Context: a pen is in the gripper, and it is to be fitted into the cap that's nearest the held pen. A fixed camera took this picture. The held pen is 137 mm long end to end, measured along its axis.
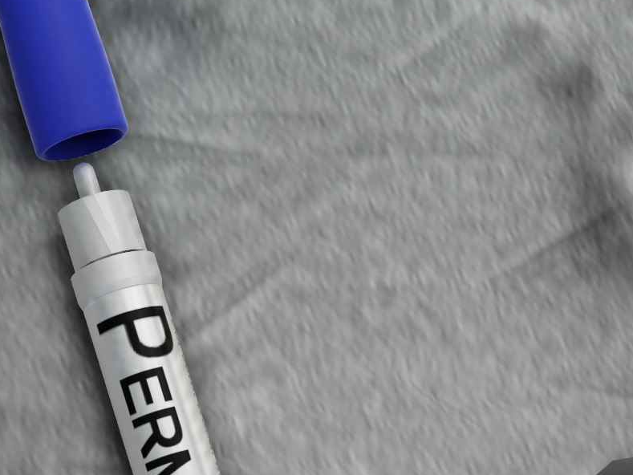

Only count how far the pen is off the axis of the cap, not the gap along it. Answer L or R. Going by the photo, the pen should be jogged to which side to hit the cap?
R
